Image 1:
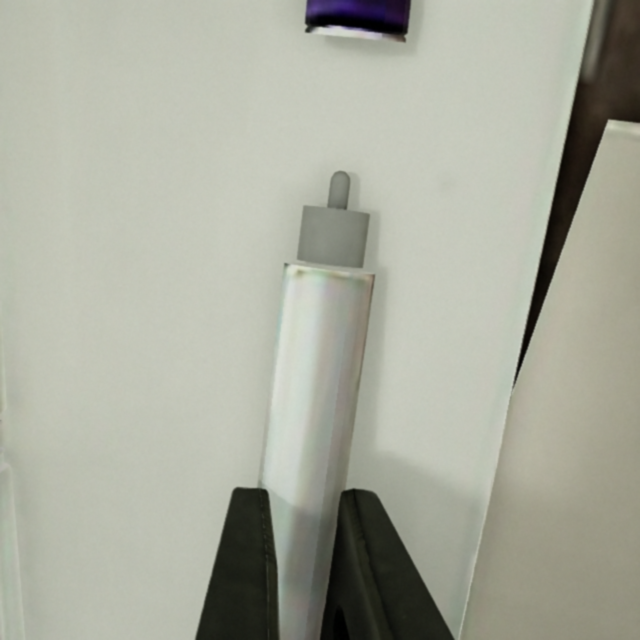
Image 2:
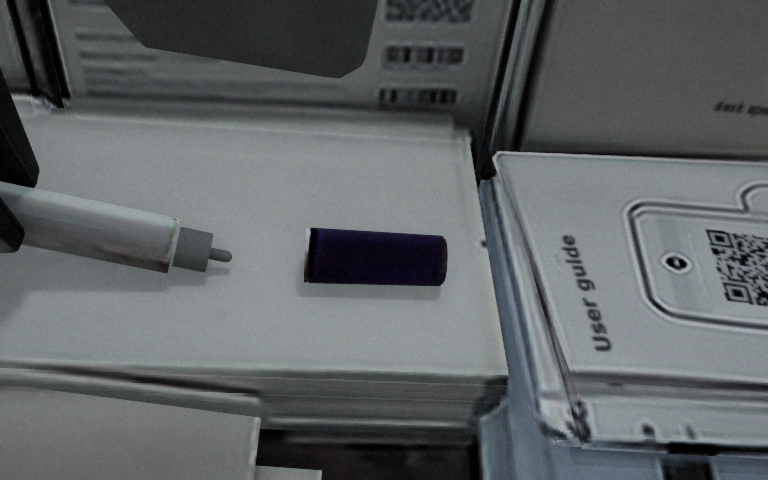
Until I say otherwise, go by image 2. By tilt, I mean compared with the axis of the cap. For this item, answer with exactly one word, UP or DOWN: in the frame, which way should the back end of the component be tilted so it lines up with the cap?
DOWN
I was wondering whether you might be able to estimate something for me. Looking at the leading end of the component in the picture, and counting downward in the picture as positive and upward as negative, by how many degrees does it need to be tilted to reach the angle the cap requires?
-9°
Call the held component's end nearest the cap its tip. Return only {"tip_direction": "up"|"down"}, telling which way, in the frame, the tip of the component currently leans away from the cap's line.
{"tip_direction": "down"}
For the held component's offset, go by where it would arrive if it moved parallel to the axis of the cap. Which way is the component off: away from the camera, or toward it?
away
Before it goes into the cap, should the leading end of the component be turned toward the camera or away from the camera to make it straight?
toward
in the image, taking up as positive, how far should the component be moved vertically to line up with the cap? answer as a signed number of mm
+1.4 mm
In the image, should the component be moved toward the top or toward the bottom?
Top
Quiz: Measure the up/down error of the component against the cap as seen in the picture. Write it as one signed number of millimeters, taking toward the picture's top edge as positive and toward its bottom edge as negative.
-1.4 mm
